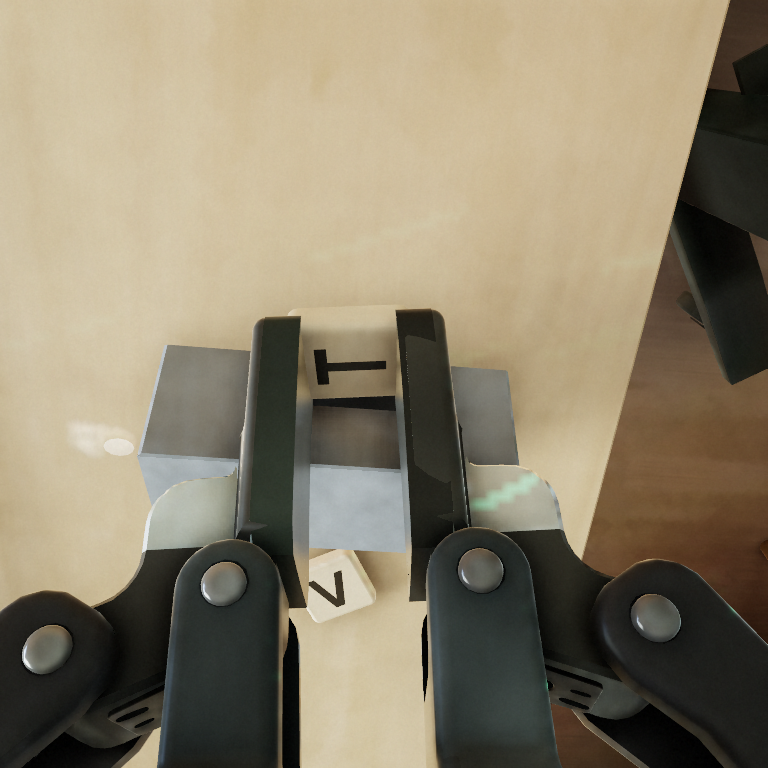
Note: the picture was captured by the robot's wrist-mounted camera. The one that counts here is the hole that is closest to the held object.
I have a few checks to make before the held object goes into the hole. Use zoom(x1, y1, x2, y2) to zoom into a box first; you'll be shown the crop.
zoom(180, 250, 460, 530)
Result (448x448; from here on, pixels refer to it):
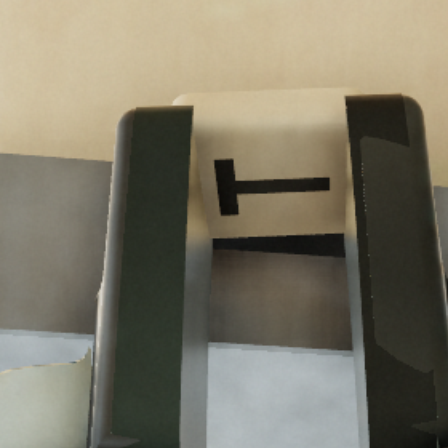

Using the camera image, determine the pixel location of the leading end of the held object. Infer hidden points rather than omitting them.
(276, 223)

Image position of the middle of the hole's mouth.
(263, 227)

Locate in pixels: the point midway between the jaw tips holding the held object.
(273, 160)

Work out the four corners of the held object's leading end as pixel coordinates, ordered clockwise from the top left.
(189, 211), (362, 204), (365, 236), (189, 243)

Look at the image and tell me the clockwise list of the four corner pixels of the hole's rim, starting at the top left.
(170, 195), (357, 209), (357, 258), (164, 245)

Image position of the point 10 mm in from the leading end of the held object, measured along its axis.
(273, 164)

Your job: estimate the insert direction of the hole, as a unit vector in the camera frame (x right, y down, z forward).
[-0.11, 0.60, 0.79]

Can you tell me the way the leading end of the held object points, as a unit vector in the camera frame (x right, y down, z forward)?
[0.00, 0.60, 0.80]

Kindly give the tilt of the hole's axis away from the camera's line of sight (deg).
37°

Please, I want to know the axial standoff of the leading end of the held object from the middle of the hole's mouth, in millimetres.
6.9 mm

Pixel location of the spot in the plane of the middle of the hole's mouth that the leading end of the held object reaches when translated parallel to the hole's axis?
(271, 260)

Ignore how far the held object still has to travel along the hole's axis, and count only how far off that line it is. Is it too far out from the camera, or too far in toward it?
Too far in toward the camera, 4.5 mm.

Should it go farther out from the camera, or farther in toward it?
Farther out from the camera, 4.5 mm.

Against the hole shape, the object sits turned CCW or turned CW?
CCW

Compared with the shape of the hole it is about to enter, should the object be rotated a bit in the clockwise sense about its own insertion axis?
Yes

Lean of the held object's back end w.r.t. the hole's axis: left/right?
left

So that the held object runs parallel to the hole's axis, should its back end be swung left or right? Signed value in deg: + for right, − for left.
7

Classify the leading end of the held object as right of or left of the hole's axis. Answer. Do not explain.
right

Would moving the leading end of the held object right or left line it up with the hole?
left

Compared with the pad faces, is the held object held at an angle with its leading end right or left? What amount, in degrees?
0°

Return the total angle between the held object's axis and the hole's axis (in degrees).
7°
